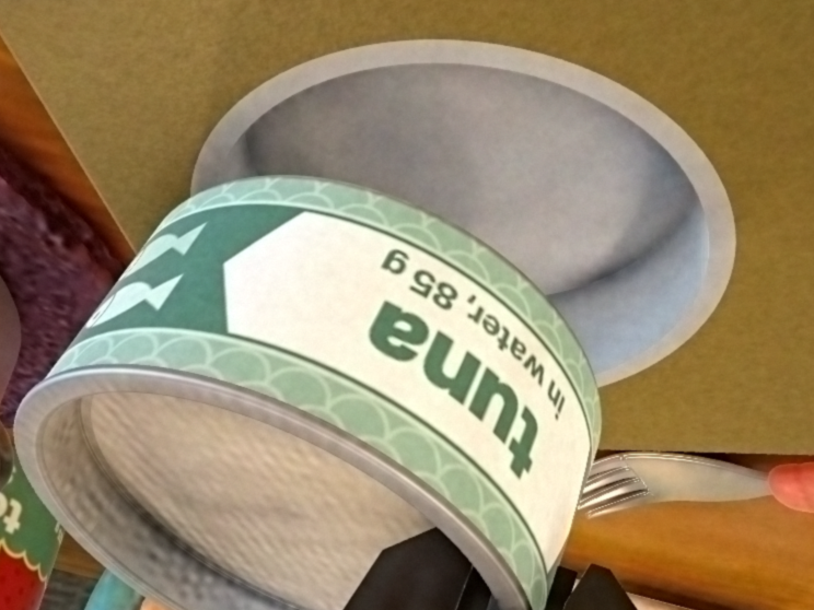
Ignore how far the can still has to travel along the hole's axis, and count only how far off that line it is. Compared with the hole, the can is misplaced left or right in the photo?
Left
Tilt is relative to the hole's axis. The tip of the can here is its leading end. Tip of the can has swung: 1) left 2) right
2
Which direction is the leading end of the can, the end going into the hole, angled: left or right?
right
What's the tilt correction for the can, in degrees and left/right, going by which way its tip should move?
13° left
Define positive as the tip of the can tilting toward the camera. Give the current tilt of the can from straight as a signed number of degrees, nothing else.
-3
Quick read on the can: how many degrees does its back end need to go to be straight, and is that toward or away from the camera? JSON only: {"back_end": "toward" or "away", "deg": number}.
{"back_end": "away", "deg": 3}
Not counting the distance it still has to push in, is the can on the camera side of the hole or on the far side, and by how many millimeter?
On the far side, 2.3 mm.
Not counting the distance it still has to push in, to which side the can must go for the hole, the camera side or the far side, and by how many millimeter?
To the camera side, 2.3 mm.
